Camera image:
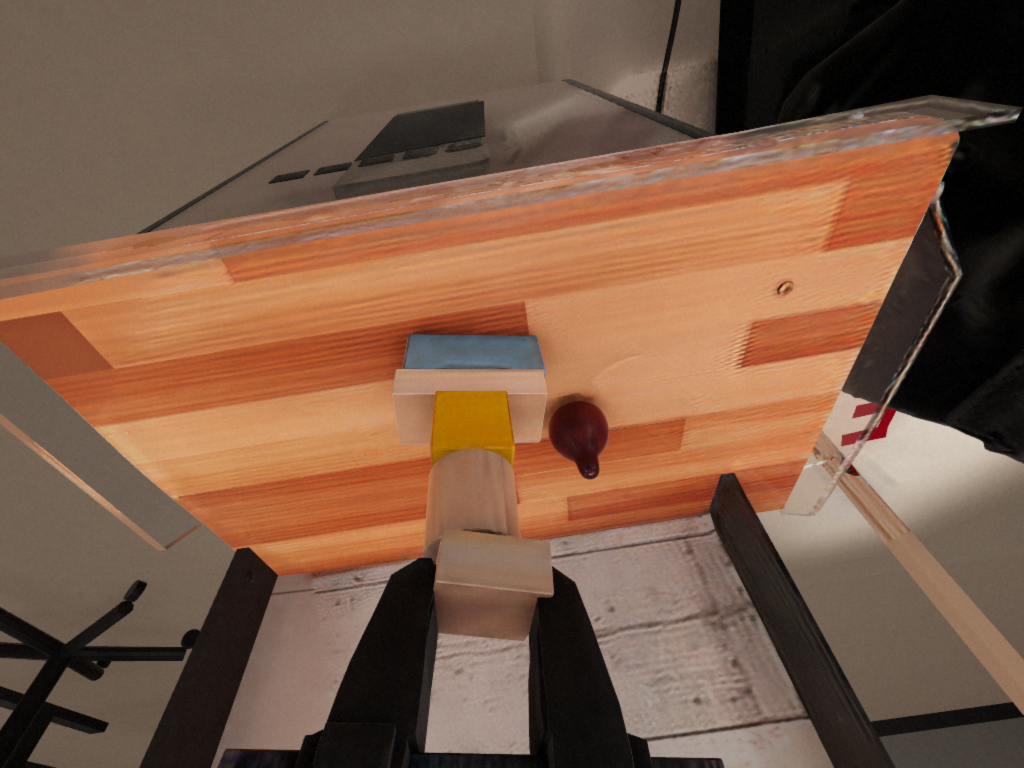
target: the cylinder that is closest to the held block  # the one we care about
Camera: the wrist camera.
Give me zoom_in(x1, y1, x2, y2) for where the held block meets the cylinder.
zoom_in(380, 500, 610, 730)
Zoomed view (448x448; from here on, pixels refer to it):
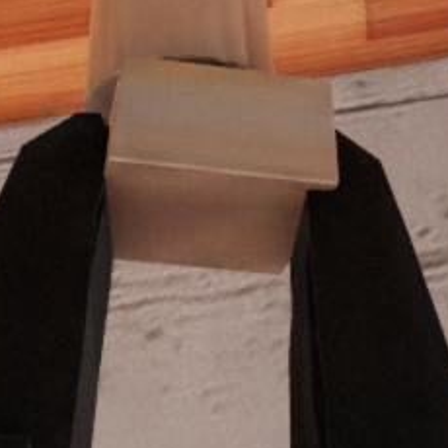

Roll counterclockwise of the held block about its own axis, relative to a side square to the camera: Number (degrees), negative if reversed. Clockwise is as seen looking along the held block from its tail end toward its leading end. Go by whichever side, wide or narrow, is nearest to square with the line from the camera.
-9

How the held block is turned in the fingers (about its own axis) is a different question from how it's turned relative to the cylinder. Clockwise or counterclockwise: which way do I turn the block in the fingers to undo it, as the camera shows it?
counterclockwise

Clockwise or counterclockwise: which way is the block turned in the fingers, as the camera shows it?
clockwise

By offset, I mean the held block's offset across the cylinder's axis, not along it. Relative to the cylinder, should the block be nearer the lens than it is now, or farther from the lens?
Farther
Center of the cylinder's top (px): [181, 111]
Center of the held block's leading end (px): [210, 120]
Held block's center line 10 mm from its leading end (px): [206, 188]
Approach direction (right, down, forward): [-0.08, -0.63, 0.77]
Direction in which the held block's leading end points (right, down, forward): [0.00, -0.63, 0.78]
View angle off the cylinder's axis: 61°
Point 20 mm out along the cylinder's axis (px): [183, 254]
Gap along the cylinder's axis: 2.4 mm
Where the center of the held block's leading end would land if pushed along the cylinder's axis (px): [209, 104]
